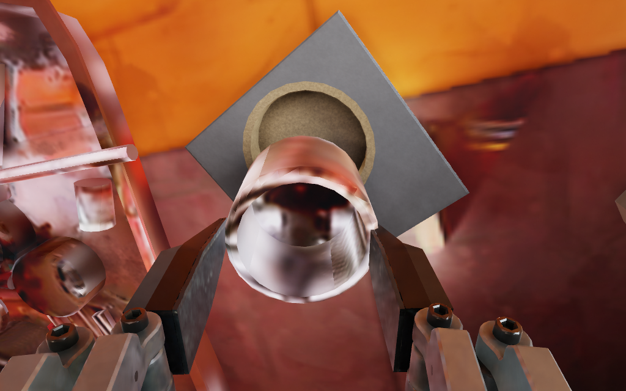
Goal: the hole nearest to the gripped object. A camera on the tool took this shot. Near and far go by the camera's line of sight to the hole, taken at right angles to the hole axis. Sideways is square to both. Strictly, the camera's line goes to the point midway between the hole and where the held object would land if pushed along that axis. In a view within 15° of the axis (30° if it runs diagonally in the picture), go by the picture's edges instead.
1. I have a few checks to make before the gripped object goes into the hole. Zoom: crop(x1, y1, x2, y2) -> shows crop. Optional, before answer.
crop(140, 20, 420, 300)
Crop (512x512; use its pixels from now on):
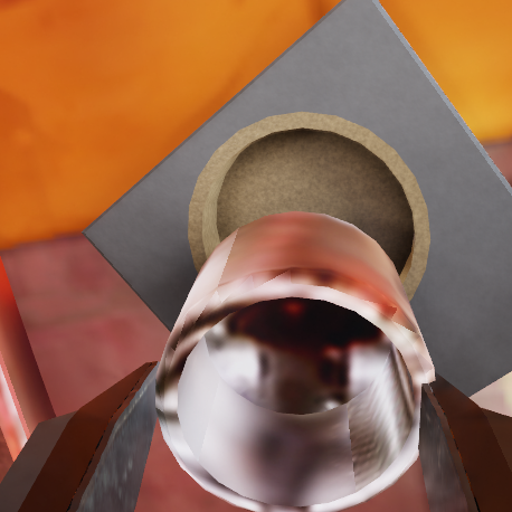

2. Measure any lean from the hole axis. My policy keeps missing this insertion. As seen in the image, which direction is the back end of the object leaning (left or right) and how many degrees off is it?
Right, 8 degrees

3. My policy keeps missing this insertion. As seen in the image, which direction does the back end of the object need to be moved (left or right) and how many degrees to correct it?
Left, 8 degrees

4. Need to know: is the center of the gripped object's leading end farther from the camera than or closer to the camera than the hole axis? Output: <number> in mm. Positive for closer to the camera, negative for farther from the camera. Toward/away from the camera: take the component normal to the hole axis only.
-15.2

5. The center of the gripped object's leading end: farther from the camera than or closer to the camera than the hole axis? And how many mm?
15.2 mm farther
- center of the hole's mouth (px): (306,238)
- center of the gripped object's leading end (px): (299,317)
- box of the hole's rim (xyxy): [201, 127, 415, 337]
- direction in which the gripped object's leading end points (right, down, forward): [-0.02, -0.38, 0.93]
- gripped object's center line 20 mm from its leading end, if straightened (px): (285,350)
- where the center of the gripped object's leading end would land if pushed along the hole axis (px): (306,300)
